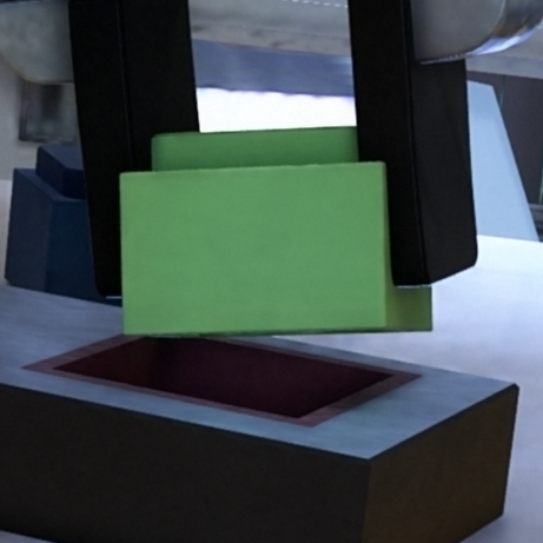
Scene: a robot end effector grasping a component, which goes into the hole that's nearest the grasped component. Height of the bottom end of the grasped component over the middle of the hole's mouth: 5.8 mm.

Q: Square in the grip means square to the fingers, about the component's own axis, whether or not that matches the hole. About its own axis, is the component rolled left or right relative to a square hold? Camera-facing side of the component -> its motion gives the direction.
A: Right
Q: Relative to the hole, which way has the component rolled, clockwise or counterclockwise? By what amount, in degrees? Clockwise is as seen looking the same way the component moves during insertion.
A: Counterclockwise, 9°
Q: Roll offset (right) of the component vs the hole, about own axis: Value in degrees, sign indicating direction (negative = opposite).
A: 9
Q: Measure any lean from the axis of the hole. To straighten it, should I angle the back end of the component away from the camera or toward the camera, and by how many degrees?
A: Toward the camera, 13 degrees
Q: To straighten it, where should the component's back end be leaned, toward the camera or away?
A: It should be leaned toward the camera.
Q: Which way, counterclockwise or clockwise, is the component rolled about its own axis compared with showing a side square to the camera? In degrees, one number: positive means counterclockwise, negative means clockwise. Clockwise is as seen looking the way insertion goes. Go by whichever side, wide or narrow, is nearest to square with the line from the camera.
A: -13
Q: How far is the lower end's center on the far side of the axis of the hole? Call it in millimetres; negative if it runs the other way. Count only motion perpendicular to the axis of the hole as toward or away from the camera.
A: -1.6
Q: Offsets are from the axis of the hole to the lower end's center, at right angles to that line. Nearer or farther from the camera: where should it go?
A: farther
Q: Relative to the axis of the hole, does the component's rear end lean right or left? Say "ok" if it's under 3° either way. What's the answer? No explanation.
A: Left
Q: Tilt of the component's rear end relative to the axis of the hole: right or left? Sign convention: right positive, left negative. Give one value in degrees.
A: -7
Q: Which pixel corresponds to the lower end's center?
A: [283, 333]
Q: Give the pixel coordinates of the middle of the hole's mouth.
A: [226, 371]
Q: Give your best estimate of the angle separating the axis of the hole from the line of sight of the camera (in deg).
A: 78°
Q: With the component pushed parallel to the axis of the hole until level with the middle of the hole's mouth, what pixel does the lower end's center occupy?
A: [277, 380]
